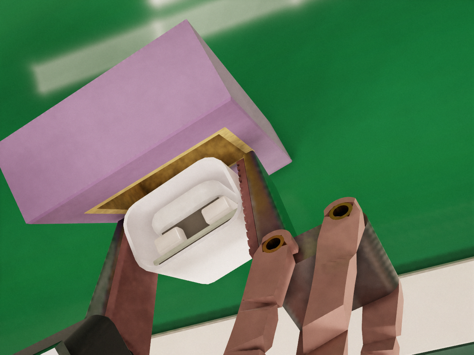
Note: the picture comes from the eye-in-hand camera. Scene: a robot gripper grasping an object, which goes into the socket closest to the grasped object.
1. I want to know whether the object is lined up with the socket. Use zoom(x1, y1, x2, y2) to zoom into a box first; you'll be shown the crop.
zoom(40, 65, 330, 355)
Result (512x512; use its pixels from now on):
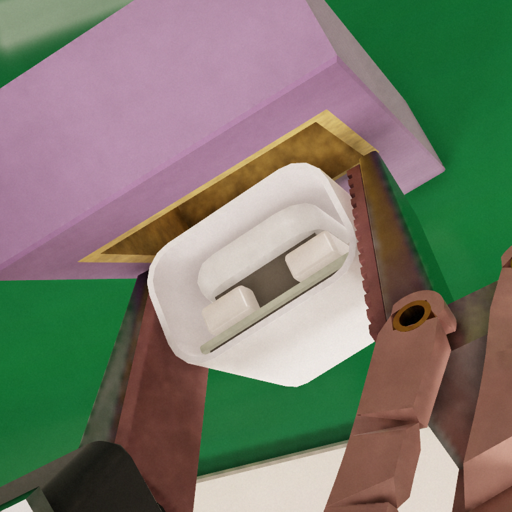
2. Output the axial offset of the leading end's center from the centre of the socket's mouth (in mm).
6.9
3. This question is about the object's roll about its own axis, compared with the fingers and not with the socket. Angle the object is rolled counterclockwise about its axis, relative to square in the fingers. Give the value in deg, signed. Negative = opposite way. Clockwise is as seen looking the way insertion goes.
1
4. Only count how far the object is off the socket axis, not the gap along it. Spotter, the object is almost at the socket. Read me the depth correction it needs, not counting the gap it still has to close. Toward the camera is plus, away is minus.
+12.4 mm
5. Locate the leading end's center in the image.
(271, 235)
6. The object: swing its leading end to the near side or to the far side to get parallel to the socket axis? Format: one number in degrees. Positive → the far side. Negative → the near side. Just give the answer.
-16
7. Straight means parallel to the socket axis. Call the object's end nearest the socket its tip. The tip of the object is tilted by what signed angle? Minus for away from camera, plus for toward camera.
-16°
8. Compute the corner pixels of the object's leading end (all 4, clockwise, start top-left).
(150, 254), (295, 157), (373, 220), (252, 298)
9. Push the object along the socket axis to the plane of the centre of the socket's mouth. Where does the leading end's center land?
(257, 209)
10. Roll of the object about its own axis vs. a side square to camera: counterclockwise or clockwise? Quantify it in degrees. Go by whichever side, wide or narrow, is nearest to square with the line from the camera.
17° counterclockwise
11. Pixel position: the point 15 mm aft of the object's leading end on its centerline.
(298, 291)
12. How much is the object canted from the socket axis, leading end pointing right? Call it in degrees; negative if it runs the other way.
2
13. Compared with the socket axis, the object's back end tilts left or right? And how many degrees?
2° left
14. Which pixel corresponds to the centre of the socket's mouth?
(249, 199)
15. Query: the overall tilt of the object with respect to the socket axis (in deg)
16
